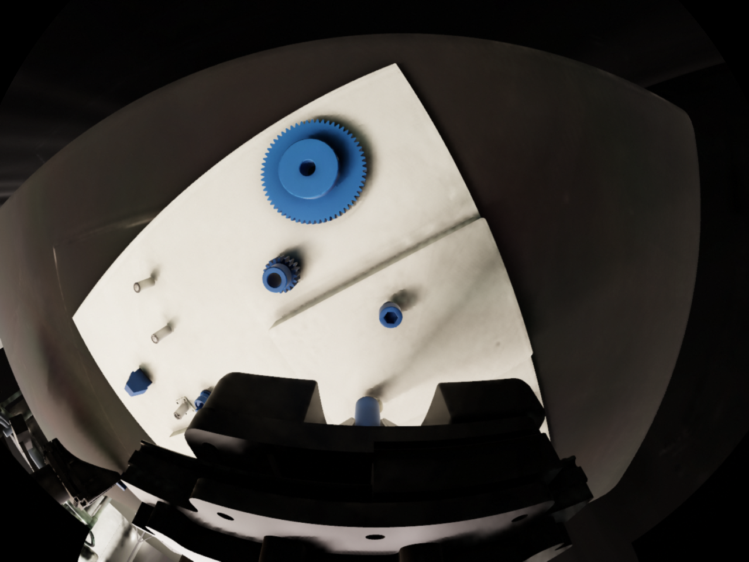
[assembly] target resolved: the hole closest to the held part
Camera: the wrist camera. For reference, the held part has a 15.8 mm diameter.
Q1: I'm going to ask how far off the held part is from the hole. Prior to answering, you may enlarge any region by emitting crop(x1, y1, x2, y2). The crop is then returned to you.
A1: crop(330, 340, 430, 440)
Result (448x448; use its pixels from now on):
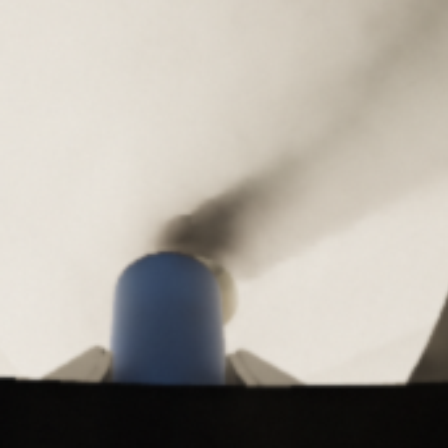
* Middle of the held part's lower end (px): (167, 296)
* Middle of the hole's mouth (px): (183, 299)
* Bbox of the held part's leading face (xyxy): [113, 249, 221, 340]
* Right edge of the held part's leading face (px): (221, 295)
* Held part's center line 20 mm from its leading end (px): (167, 367)
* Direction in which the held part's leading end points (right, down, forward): [-0.02, -0.08, 1.00]
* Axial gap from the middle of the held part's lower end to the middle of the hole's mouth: 7.2 mm
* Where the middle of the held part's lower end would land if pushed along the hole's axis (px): (167, 267)
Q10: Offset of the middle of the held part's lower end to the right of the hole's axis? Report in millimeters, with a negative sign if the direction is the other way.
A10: -2.4
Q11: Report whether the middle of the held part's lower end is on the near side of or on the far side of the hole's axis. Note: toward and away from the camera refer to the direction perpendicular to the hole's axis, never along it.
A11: Near side
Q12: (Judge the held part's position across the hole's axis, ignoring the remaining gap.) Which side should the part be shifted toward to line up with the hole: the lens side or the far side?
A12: the far side
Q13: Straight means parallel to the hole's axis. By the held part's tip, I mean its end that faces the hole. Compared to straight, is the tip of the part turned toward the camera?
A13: No
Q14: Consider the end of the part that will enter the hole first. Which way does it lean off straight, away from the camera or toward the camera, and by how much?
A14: Away from the camera, 9°
